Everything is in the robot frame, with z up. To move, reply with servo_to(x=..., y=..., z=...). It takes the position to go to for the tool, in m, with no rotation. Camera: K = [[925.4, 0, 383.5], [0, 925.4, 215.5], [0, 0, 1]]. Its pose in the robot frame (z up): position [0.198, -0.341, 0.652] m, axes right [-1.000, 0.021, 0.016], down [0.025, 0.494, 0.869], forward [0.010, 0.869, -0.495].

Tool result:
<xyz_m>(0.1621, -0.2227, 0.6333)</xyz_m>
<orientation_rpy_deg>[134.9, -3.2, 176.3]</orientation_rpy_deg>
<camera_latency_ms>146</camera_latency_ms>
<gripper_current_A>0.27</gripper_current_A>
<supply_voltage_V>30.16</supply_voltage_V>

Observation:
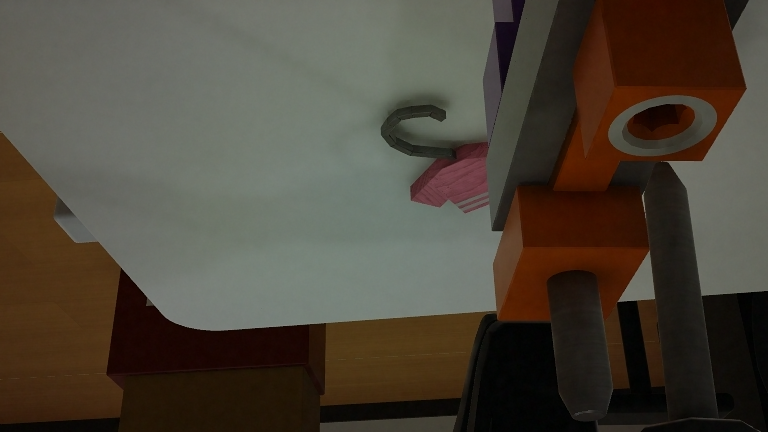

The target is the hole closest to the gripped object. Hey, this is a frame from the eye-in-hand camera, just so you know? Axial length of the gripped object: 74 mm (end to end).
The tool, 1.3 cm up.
servo_to(x=0.1621, y=-0.2227, z=0.6463)
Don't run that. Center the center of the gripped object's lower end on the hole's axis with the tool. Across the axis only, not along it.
servo_to(x=0.1629, y=-0.2281, z=0.6333)
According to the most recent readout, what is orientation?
[134.9, -3.2, 176.3]
